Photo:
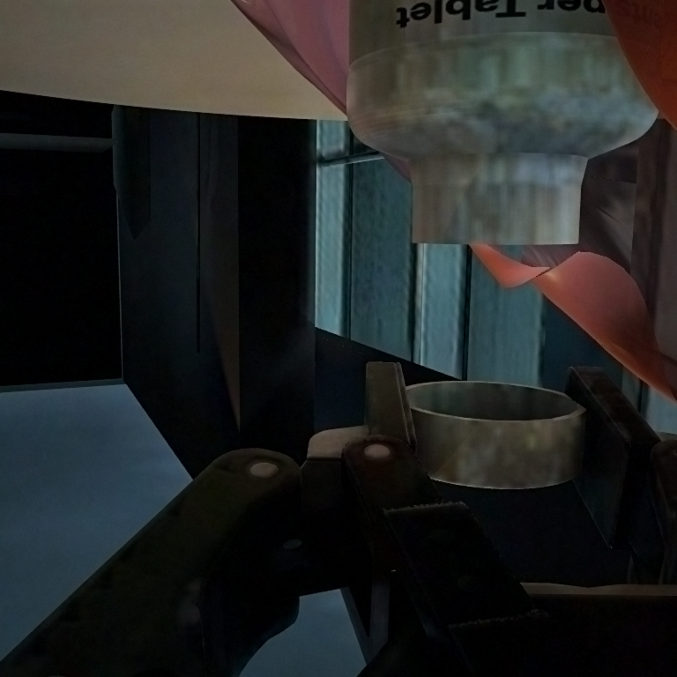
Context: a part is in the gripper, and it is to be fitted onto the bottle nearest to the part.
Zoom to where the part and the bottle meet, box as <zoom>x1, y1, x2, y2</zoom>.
<zoom>270, 160, 650, 540</zoom>
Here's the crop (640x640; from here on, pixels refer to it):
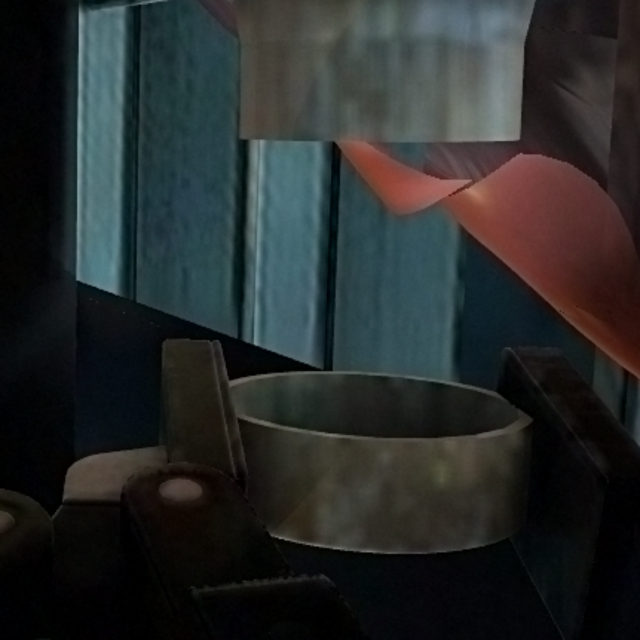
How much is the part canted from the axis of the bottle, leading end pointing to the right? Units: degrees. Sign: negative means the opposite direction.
+1
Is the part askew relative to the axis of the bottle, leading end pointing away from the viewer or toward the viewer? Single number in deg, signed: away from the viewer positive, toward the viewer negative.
+1
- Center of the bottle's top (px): (377, 138)
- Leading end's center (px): (367, 402)
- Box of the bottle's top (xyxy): [241, 135, 518, 142]
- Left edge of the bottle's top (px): (239, 137)
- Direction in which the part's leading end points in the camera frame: [0.02, -0.99, -0.14]
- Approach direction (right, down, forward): [0.00, -0.99, -0.15]
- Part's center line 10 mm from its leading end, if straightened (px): (365, 480)
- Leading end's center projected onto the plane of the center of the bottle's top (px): (375, 136)
